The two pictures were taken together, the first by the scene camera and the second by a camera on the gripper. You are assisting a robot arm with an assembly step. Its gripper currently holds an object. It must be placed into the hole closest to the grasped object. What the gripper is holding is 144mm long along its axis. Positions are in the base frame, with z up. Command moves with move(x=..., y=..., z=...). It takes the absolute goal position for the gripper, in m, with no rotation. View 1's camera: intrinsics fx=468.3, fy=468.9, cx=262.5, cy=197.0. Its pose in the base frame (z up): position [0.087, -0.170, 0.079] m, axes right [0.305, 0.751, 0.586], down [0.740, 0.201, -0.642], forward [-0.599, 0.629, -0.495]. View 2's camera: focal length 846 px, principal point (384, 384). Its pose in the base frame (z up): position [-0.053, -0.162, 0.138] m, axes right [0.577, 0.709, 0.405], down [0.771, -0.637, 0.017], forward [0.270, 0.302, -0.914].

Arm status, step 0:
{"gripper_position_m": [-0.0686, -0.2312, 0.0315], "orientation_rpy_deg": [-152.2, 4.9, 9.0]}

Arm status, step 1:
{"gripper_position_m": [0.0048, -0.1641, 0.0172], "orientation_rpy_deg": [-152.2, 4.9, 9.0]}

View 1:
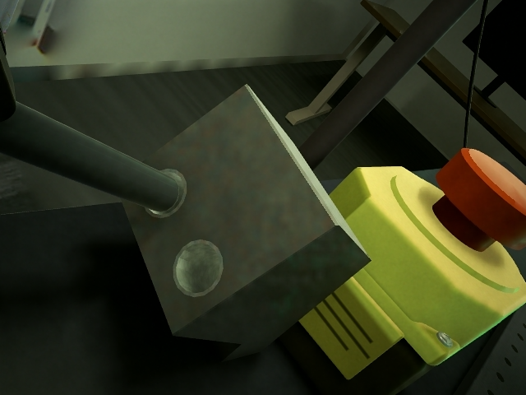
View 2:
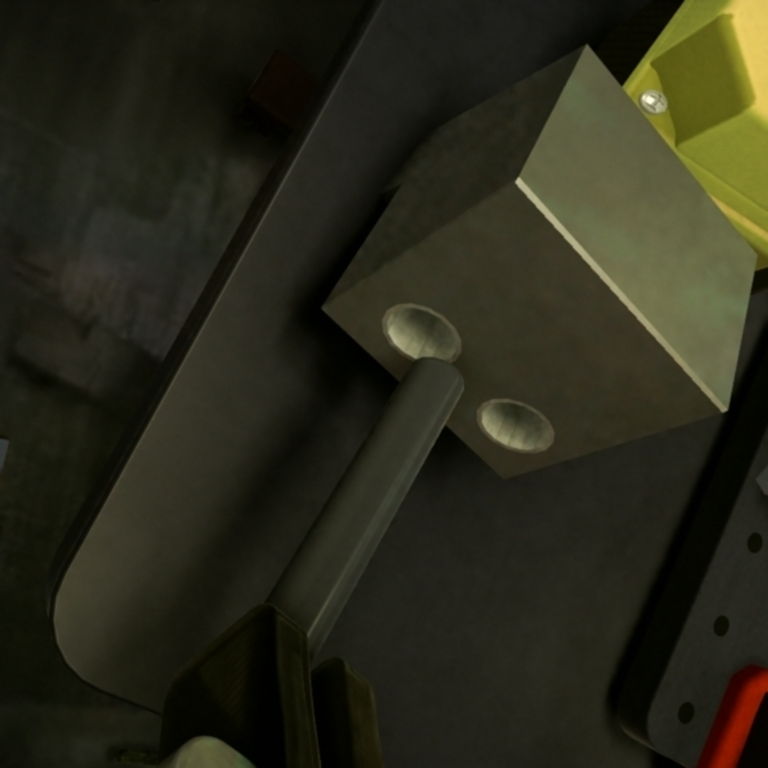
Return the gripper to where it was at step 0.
move(x=-0.0686, y=-0.2312, z=0.0315)
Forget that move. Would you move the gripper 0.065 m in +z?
move(x=0.0048, y=-0.1641, z=0.0822)
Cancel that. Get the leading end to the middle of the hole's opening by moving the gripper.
move(x=-0.0016, y=-0.1610, z=0.0121)
